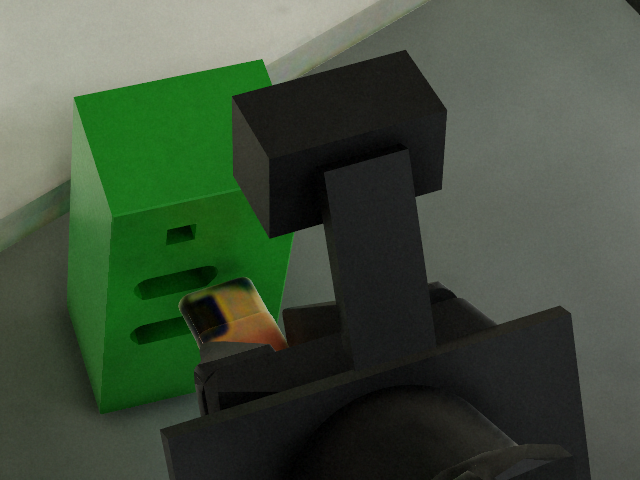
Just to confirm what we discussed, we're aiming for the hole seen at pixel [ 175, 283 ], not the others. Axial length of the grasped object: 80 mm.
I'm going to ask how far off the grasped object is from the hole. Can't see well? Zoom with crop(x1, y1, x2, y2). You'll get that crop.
crop(90, 210, 310, 430)
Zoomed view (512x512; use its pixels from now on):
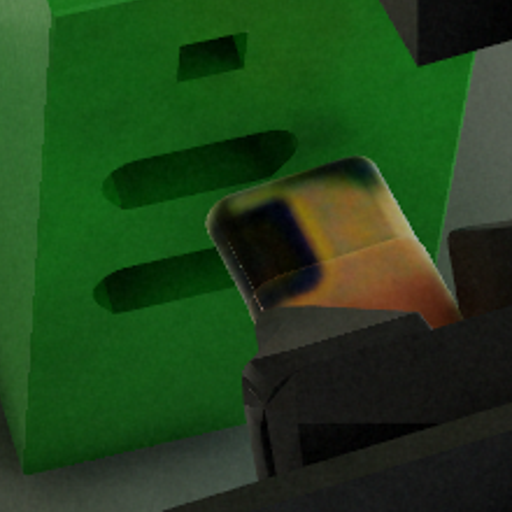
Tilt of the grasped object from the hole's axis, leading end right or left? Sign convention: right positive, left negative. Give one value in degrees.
-8
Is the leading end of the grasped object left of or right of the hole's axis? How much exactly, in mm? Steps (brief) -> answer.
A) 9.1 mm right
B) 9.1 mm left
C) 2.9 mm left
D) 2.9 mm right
Leading end at (288, 196), hole at (199, 169)
Gap along the axis ≈ 7.2 mm
Pushed straight in, it lands at (271, 146)
Its miss has a component of 75.5 px right
Scale that way ≈ 8.27 px/mm
Offset = 75.5 / 8.27 = 9.1 mm
Final answer: A
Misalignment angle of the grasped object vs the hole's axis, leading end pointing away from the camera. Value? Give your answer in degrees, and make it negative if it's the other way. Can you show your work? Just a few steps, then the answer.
If it were straight, the grasped object would be seen about 62° from end-on
It's seen about 54° from end-on
Its rear end leans 62 - 54 = 8° closer to the camera, so its leading end points farther from the camera
Final answer: +8
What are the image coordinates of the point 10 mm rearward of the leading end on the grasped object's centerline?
(321, 255)
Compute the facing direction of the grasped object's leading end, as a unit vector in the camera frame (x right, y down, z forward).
[-0.41, -0.70, 0.59]
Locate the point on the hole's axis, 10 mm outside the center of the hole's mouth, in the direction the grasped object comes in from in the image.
(223, 239)
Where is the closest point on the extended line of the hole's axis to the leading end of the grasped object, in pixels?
(216, 220)
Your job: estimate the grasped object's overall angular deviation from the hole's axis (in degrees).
12
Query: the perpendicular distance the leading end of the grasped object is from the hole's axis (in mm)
9.1
